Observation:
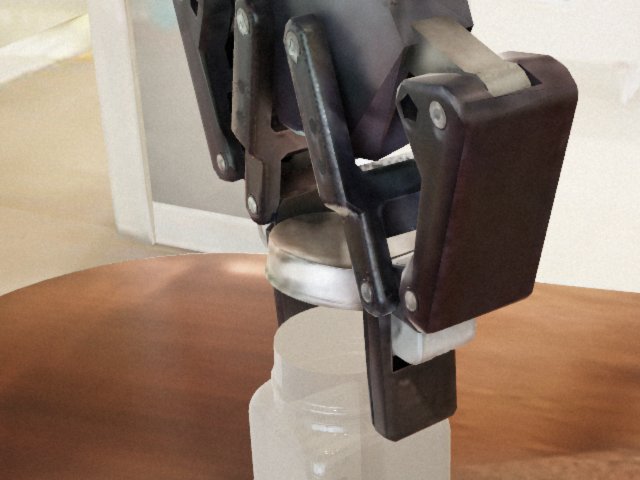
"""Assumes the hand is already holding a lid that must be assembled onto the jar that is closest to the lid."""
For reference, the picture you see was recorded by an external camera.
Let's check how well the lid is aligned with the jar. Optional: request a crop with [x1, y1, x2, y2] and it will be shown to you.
[170, 150, 500, 480]
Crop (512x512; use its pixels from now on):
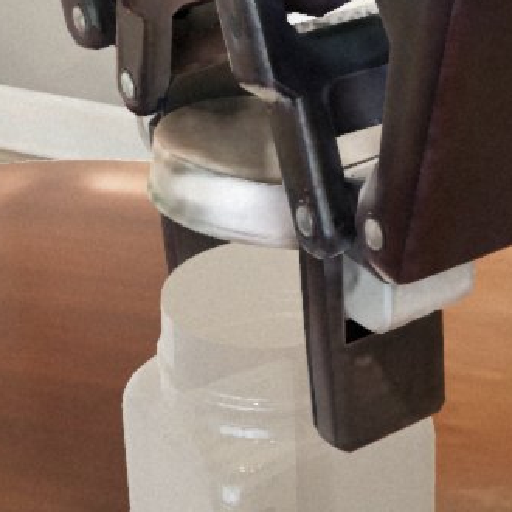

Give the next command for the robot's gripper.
Swing the lid's top 6° left and 6° closer to the camera, pivoting on its lower end. Shift the lid 3.0 mm left and 3.9 mm closer to the camera. Then push it straight on.
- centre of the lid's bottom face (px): x=284, y=197
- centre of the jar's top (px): x=270, y=288
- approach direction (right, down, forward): [0.05, 0.90, 0.44]
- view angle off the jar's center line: 59°
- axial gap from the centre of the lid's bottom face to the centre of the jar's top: 15.0 mm
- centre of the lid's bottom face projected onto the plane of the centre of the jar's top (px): x=287, y=276
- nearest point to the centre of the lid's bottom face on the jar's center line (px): x=266, y=209
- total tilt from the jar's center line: 9°
